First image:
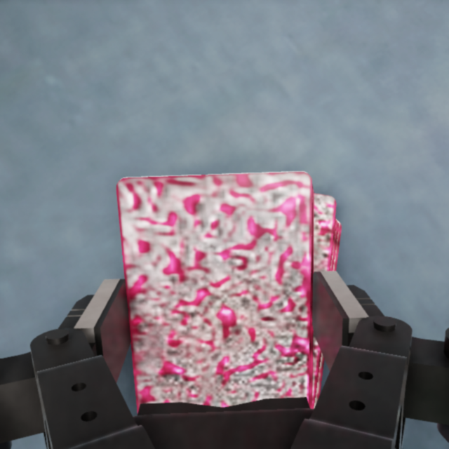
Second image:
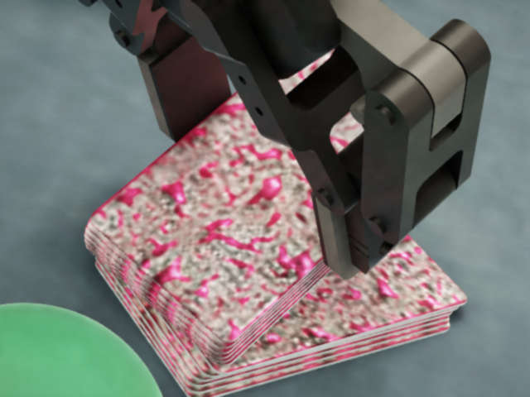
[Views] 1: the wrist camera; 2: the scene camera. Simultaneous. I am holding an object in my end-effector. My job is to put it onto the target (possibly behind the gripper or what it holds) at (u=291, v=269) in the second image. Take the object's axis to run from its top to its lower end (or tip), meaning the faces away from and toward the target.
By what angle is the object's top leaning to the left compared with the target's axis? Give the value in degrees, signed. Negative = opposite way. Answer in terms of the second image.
16

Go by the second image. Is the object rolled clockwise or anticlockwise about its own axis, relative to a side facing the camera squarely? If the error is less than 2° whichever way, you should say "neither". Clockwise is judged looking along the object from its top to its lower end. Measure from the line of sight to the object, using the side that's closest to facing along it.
anticlockwise

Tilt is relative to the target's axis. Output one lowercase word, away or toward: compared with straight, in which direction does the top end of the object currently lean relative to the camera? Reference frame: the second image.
toward

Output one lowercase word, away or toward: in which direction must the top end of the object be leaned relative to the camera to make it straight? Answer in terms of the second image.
away

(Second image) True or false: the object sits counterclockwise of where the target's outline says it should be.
True.

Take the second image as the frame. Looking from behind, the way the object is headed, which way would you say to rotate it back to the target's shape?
Clockwise.
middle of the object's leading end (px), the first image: (224,315)
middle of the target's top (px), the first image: (248,296)
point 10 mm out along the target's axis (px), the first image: (249,294)
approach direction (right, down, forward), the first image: [0.00, 0.23, 0.97]
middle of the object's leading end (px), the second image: (266,199)
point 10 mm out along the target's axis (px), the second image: (299,242)
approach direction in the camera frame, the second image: [-0.22, 0.78, 0.59]
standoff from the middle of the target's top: 22 mm
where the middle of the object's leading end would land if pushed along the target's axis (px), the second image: (249,258)
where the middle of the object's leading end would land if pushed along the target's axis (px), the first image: (224,317)

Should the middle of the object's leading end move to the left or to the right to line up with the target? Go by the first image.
right

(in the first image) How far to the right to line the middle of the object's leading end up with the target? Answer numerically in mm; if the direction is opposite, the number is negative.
9
